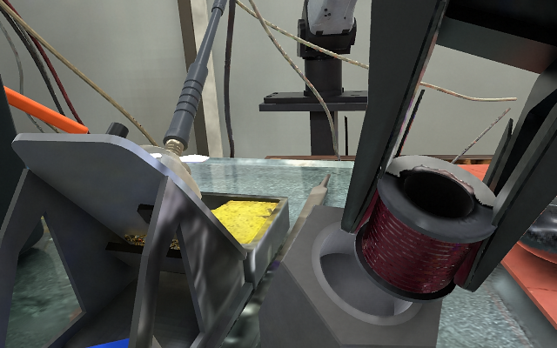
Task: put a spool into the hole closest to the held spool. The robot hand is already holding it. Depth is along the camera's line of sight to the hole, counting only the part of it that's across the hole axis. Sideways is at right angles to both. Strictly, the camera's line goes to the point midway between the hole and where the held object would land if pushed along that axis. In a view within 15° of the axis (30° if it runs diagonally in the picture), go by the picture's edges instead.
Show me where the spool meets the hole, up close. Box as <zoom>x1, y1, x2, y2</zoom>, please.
<zoom>270, 78, 540, 348</zoom>
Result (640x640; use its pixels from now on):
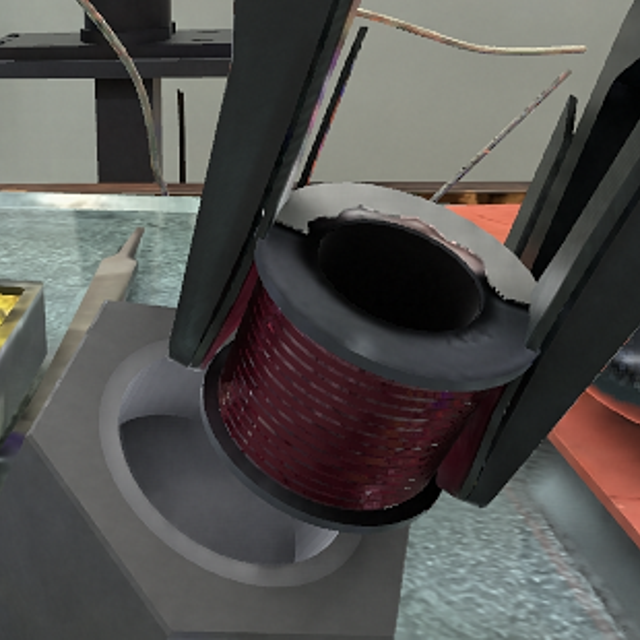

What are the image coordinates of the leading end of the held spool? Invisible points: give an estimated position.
(320, 424)

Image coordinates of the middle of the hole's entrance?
(234, 448)

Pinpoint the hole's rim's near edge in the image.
(171, 525)

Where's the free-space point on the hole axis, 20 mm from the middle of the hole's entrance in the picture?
(302, 355)

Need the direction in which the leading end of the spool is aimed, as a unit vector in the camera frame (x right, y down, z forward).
[-0.12, 0.76, 0.63]

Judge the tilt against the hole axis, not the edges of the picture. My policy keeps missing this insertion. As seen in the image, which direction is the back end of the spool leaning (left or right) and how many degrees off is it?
Left, 8 degrees

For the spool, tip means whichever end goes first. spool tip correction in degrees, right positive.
-8
